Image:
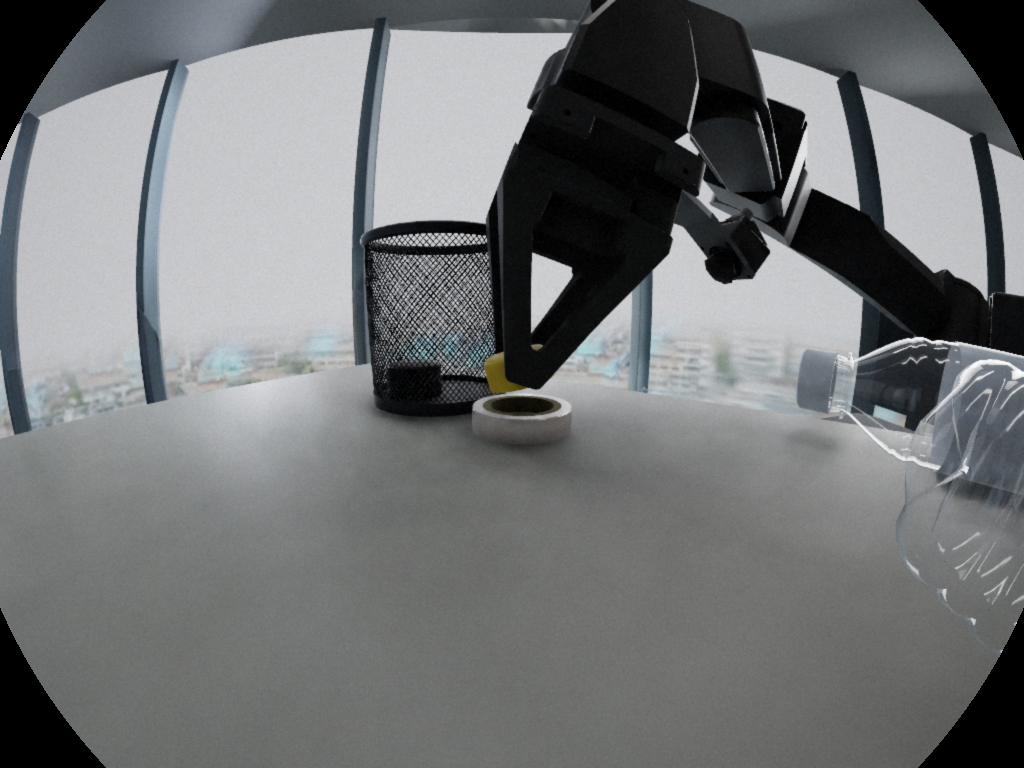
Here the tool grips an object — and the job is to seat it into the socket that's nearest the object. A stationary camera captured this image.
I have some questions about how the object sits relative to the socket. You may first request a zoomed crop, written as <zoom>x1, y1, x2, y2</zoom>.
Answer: <zoom>450, 350, 570, 470</zoom>
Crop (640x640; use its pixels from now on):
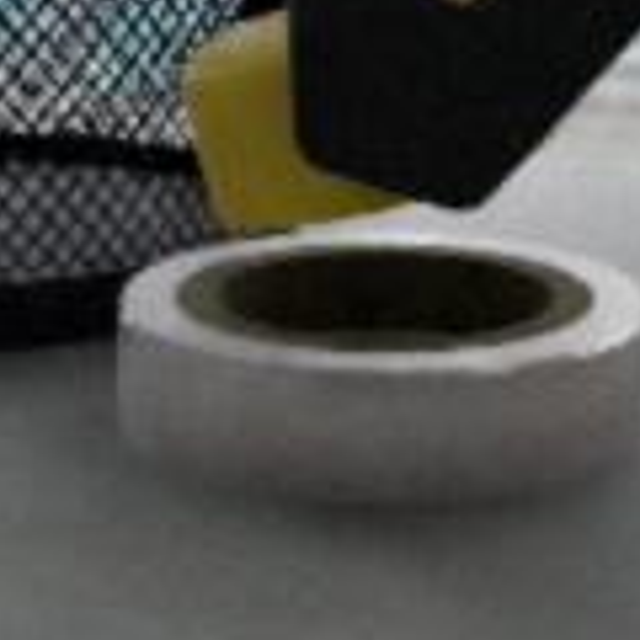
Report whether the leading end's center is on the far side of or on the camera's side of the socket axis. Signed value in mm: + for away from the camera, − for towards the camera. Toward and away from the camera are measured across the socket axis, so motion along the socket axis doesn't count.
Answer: -11.8
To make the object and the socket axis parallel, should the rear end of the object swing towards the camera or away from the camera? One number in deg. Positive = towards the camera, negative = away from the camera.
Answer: -2
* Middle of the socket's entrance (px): (384, 292)
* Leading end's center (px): (384, 165)
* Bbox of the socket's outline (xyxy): [214, 251, 554, 340]
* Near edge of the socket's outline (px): (384, 340)
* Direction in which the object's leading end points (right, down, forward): [0.25, 0.94, 0.23]
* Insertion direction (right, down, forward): [0.00, 0.98, 0.21]
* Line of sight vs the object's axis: 77°
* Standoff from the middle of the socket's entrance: 13.8 mm
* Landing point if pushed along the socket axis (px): (383, 329)
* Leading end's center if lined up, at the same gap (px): (385, 138)
